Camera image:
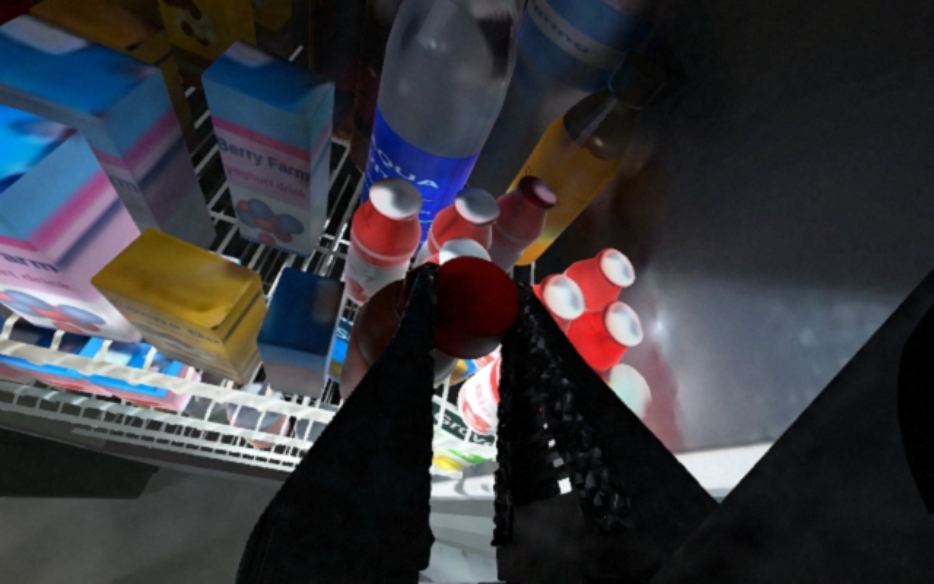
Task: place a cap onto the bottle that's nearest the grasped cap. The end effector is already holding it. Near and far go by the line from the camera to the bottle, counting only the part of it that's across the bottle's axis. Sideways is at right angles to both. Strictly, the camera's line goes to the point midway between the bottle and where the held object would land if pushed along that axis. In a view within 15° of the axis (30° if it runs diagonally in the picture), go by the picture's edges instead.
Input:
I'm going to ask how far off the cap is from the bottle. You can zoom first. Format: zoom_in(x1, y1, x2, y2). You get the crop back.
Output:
zoom_in(310, 210, 510, 410)
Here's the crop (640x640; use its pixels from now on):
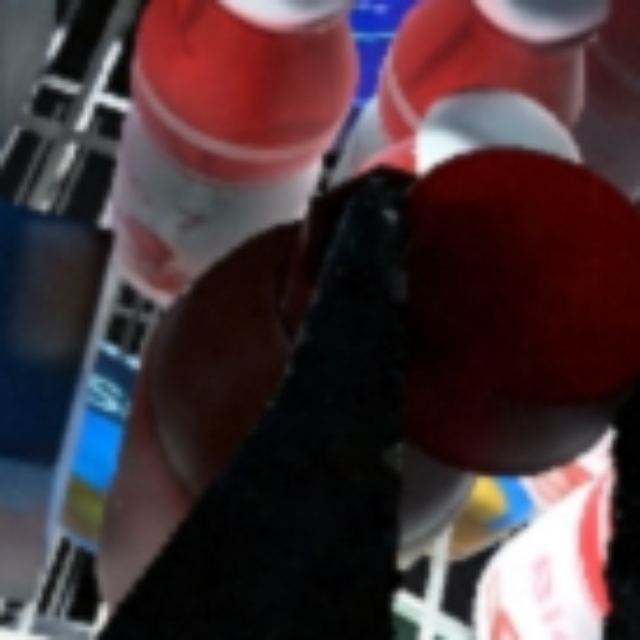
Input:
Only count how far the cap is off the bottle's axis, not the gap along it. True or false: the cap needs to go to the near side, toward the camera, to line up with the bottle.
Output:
False
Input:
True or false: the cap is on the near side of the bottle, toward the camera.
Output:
True
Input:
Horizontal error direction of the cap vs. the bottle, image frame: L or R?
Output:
R
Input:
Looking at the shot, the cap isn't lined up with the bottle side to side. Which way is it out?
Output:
Right
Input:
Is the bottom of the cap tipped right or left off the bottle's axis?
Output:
Right
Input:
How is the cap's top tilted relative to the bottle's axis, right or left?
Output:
Left
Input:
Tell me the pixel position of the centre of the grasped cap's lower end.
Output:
[493, 340]
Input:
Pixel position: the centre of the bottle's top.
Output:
[408, 254]
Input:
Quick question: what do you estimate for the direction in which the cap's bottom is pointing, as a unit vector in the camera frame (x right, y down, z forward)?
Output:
[-0.28, 0.51, 0.81]
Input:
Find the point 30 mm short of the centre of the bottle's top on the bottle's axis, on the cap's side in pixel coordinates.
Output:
[503, 97]
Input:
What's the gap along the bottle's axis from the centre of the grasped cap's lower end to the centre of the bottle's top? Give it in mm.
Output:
5 mm
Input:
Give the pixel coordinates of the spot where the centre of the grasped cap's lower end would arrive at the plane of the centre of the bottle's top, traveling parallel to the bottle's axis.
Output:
[478, 357]
